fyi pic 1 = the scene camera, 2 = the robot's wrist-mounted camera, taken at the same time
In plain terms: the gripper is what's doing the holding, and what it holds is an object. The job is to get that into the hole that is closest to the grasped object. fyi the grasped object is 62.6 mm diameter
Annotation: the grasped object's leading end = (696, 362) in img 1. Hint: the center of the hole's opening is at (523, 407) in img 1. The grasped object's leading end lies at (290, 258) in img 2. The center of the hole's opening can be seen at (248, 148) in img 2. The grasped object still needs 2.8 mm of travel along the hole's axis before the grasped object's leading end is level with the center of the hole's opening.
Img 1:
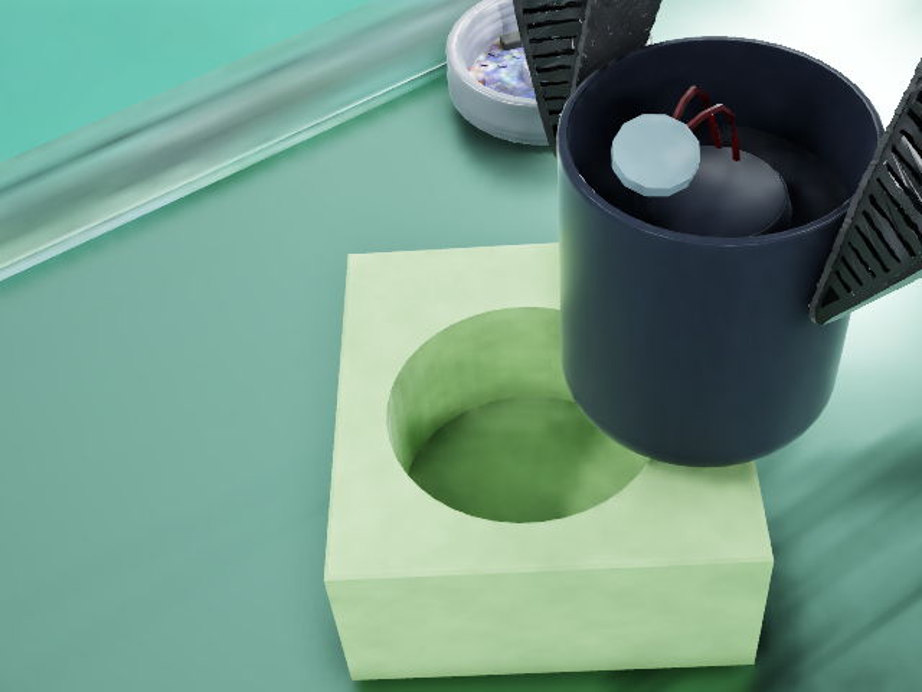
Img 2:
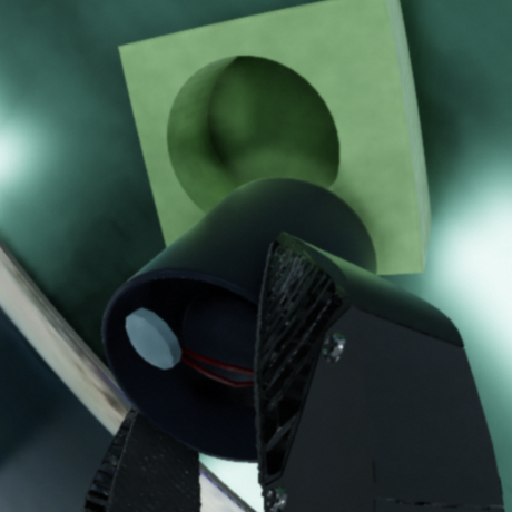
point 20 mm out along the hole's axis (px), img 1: (520, 350)
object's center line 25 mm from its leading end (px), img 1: (703, 287)
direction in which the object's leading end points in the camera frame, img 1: [0.07, 0.66, 0.75]
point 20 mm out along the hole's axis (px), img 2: (224, 165)
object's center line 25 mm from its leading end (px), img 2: (266, 293)
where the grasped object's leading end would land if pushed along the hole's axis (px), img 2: (292, 254)
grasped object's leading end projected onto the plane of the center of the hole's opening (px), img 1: (695, 370)
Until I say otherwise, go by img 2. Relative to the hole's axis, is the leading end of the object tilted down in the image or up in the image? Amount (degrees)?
0°
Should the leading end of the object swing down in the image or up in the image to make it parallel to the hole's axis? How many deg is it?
0°
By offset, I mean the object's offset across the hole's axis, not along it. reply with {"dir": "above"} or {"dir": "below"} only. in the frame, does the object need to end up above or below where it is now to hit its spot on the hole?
{"dir": "above"}
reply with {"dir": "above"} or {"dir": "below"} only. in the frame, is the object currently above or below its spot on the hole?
{"dir": "below"}
